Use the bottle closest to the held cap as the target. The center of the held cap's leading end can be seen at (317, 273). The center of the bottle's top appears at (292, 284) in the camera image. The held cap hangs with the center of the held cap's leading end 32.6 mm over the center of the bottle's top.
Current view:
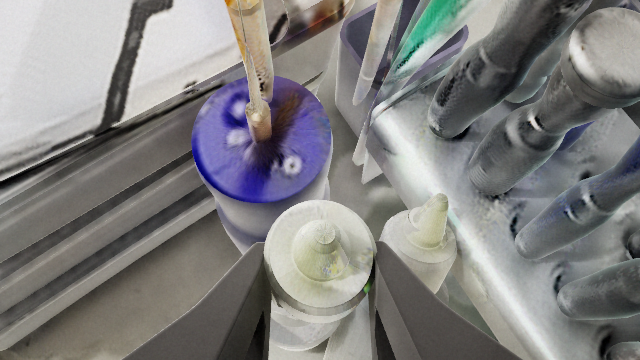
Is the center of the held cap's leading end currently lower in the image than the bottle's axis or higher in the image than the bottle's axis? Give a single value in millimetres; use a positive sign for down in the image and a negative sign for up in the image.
1
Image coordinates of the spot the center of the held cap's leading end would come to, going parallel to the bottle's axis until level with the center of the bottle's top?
(317, 287)
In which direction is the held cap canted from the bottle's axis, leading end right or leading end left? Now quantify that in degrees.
left, 1°
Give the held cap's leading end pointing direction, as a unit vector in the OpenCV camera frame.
[-0.01, 0.34, 0.94]
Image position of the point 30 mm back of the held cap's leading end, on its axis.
(319, 243)
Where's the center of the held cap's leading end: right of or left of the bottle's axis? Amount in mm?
right, 7 mm
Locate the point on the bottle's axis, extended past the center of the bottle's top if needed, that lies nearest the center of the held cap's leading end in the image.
(285, 270)
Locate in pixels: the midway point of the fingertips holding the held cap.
(319, 264)
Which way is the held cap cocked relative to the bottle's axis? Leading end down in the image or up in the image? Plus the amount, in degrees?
down, 3°
